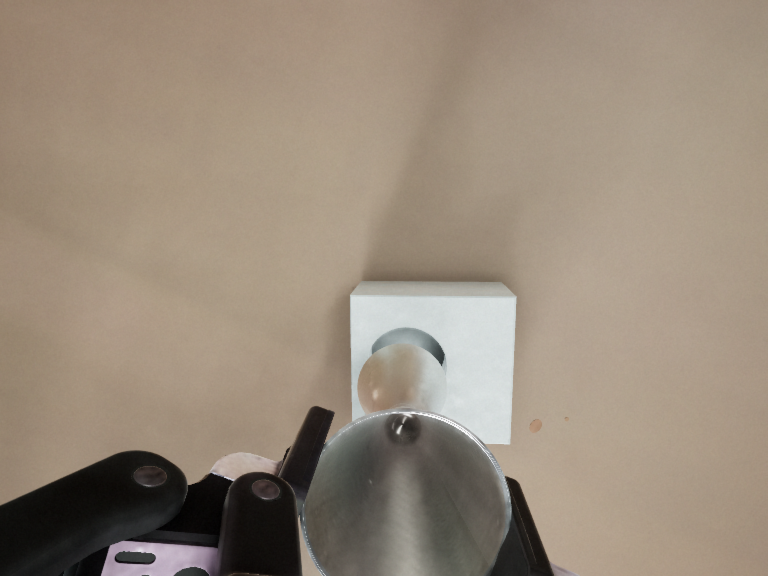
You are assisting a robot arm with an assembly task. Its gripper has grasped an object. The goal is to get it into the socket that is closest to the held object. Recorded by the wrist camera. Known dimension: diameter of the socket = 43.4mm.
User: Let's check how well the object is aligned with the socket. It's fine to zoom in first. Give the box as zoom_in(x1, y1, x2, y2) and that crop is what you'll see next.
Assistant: zoom_in(250, 226, 600, 576)
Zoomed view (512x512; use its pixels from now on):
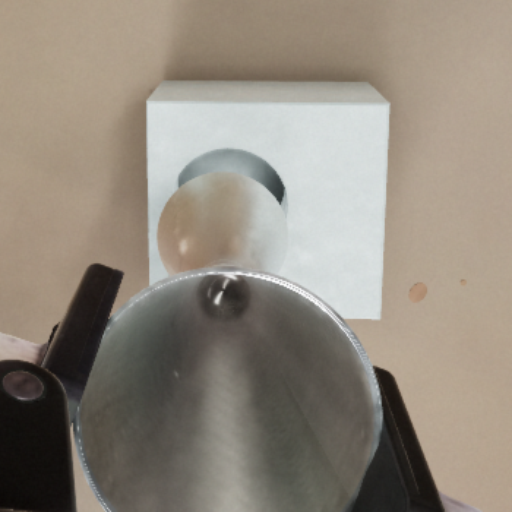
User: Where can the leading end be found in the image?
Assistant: (222, 236)
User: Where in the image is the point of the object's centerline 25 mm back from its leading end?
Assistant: (223, 258)
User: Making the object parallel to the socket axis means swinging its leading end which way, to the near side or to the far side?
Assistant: Near side
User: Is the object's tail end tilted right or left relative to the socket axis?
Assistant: Right
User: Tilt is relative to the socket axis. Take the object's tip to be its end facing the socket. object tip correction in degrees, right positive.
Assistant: 2
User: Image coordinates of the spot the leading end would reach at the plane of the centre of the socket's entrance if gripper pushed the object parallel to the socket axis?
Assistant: (226, 201)
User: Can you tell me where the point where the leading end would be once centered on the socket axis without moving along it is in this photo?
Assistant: (225, 241)
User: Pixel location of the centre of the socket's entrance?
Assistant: (228, 205)
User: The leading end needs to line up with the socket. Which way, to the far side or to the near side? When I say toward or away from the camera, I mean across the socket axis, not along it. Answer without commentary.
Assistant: Far side
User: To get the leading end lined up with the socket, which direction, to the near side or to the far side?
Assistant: Far side
